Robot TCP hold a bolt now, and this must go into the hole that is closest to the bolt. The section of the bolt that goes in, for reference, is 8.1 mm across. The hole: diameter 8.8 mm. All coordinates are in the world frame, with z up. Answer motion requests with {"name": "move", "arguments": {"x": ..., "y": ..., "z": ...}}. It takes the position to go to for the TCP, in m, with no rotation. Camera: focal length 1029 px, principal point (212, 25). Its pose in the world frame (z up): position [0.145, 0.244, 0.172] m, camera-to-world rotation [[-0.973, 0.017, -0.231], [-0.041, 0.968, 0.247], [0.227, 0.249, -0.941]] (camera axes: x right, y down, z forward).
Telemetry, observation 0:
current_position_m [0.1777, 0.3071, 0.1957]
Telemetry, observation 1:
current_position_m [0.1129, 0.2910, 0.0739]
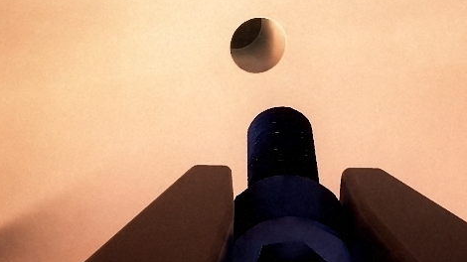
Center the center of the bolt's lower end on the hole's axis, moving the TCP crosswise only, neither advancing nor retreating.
{"name": "move", "arguments": {"x": 0.1055, "y": 0.2900, "z": 0.0739}}
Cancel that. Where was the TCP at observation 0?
[0.1777, 0.3071, 0.1957]
